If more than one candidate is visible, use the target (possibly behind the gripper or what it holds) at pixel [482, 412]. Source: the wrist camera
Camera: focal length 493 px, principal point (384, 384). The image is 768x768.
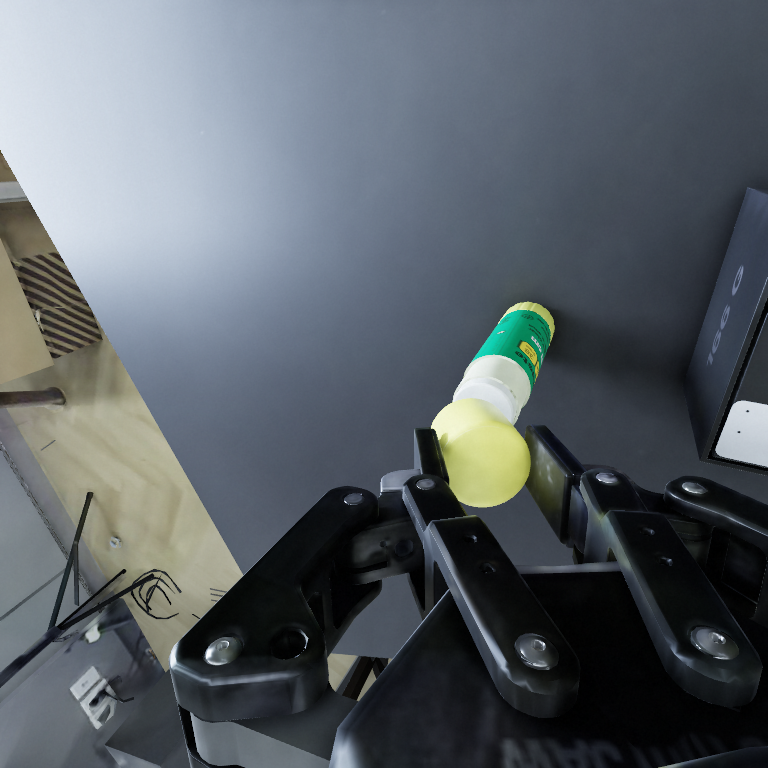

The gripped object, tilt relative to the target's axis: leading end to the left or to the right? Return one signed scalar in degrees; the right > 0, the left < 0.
-18

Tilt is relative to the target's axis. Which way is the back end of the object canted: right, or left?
It's canted right.

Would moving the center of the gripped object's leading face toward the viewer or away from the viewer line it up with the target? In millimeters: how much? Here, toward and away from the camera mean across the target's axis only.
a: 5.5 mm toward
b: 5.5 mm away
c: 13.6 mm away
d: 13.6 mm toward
a

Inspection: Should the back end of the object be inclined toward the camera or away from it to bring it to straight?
The back end should be inclined 21° away from the camera.

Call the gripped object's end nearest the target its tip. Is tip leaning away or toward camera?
away
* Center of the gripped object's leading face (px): (469, 436)
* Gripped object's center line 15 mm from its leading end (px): (477, 450)
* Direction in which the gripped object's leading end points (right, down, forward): [-0.01, -0.23, 0.97]
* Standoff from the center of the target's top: 11.6 mm
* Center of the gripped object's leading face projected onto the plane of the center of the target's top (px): (477, 422)
